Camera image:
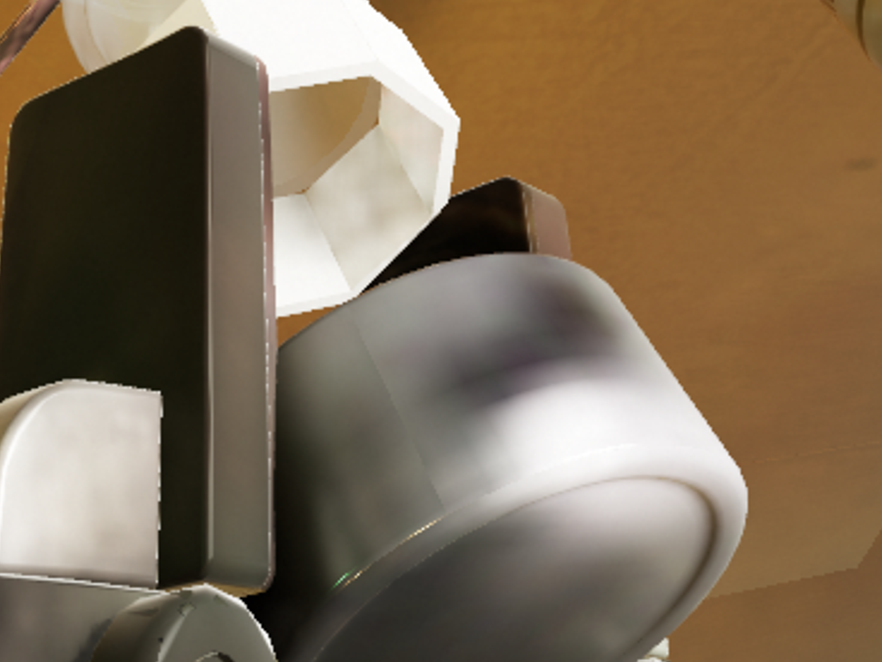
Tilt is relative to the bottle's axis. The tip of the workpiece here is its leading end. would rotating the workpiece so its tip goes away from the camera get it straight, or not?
yes
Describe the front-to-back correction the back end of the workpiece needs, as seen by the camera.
Leaning toward the camera
